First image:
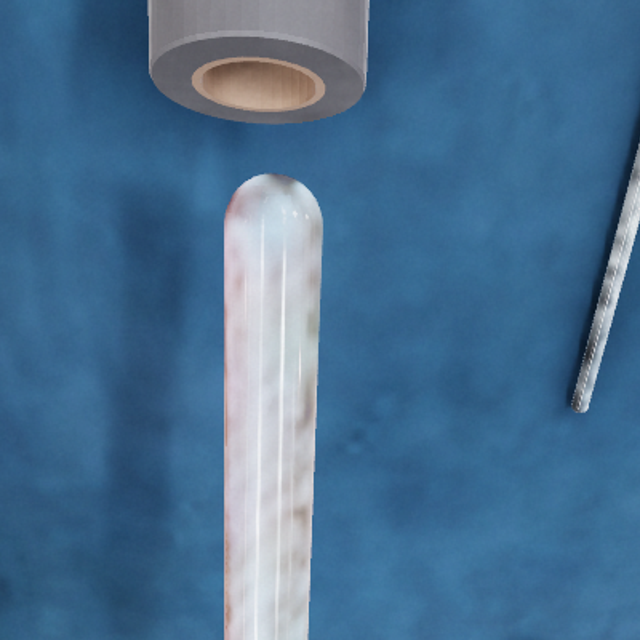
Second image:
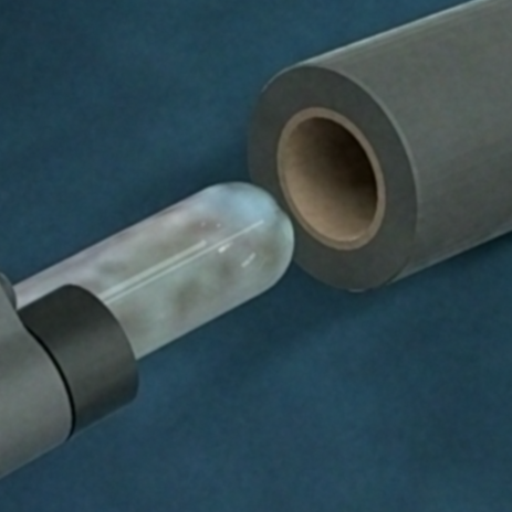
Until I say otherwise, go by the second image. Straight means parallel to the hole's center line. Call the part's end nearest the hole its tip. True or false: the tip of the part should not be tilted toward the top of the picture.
True
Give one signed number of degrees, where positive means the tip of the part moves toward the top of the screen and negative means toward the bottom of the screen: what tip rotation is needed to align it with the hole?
-5
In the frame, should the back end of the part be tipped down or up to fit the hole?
up
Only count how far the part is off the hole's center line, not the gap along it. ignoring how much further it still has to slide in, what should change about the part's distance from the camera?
make it farther
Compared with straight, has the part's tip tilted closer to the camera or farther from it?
Closer to the camera.
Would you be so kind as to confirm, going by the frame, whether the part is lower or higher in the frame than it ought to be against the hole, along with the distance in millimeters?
Lower, 2.2 mm
